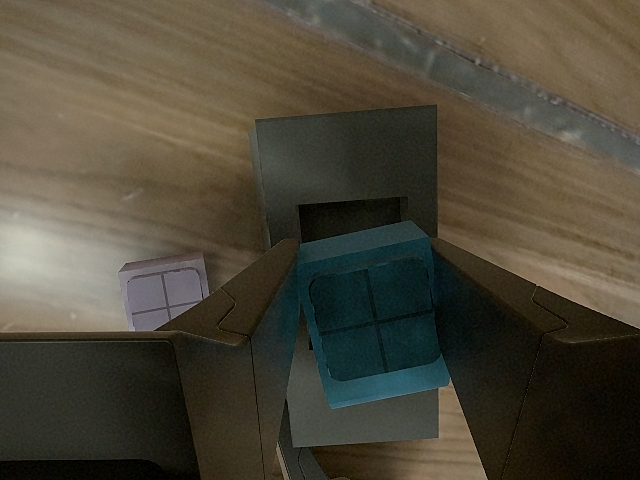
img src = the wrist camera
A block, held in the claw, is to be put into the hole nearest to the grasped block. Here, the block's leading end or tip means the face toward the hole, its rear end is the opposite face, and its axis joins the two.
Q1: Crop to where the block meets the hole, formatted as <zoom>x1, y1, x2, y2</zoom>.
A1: <zoom>170, 110, 460, 400</zoom>
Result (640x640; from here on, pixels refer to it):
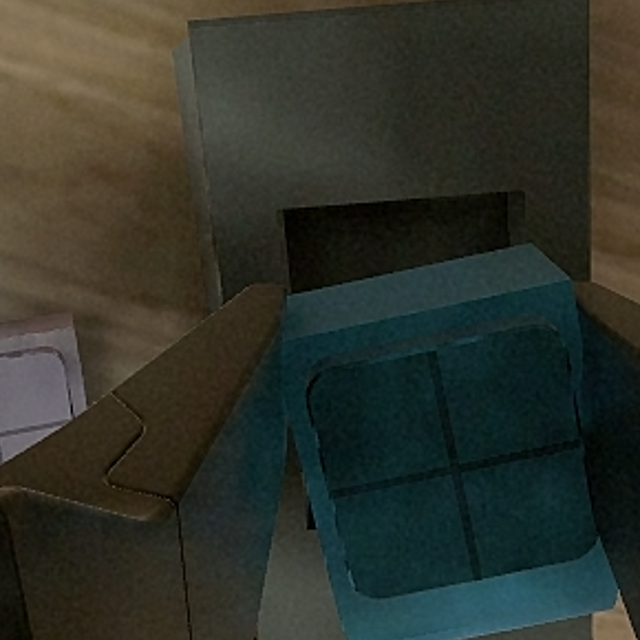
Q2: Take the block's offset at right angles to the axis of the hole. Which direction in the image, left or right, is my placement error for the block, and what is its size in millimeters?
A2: Right, 1.7 mm
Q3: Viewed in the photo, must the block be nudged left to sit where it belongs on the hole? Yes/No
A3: Yes
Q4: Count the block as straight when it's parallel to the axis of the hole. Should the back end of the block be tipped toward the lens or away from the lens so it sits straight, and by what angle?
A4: Away from the lens, 2°
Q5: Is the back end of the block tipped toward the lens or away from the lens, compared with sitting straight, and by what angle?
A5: Toward the lens, 2°
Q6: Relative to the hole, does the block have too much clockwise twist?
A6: No.
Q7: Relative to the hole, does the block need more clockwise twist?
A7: Yes.
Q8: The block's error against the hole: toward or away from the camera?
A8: Away
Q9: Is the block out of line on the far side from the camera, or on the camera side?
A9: On the far side from the camera, 3.0 mm.
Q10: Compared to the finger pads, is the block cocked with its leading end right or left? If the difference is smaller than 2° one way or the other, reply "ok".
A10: ok
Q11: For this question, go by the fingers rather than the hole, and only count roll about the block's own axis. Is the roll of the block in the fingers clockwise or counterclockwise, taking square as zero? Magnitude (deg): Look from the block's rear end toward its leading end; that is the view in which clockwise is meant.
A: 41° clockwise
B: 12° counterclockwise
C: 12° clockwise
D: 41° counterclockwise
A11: B
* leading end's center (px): (441, 446)
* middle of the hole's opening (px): (410, 369)
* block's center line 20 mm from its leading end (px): (464, 521)
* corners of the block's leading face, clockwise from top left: (279, 297), (531, 242), (591, 584), (360, 630)
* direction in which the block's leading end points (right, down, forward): [-0.01, -0.24, 0.97]
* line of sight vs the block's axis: 24°
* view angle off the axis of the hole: 21°
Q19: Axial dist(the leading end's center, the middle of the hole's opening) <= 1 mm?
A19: no
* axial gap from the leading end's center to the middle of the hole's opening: 21.5 mm
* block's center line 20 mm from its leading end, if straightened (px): (462, 526)
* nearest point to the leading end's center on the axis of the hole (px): (423, 428)
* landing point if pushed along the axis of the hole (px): (425, 384)
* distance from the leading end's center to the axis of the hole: 3.5 mm
